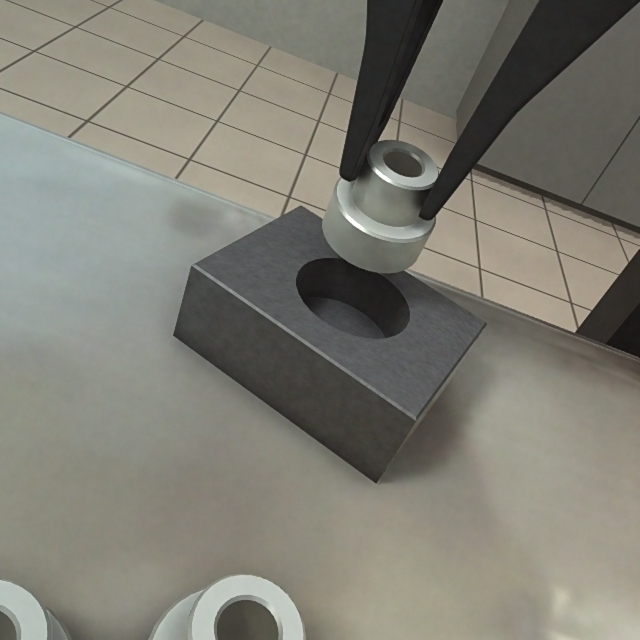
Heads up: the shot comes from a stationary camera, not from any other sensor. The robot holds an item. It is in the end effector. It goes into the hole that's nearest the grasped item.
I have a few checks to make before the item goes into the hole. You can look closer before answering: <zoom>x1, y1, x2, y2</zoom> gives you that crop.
<zoom>190, 100, 500, 410</zoom>
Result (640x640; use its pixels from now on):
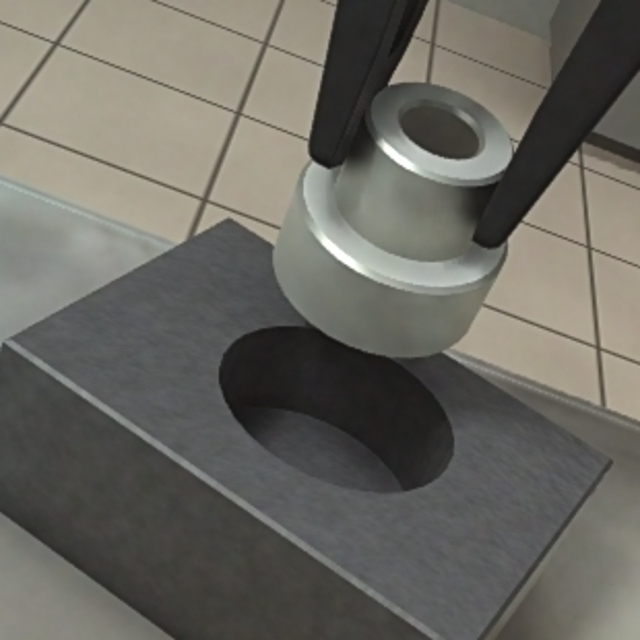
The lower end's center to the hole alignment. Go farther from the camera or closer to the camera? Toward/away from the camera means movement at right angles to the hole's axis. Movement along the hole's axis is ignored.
Closer
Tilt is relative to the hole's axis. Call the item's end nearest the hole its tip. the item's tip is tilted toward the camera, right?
no
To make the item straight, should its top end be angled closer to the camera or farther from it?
It should be angled farther from the camera.
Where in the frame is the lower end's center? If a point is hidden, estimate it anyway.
[375, 278]
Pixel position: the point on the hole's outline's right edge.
[452, 457]
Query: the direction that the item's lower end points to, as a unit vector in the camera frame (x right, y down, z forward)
[-0.26, 0.62, 0.74]
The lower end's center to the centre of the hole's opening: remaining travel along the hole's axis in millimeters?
12.6 mm
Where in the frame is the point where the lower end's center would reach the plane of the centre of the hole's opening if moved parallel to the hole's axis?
[343, 349]
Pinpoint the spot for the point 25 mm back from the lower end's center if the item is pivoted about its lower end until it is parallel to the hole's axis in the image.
[447, 120]
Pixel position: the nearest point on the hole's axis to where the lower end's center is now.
[372, 332]
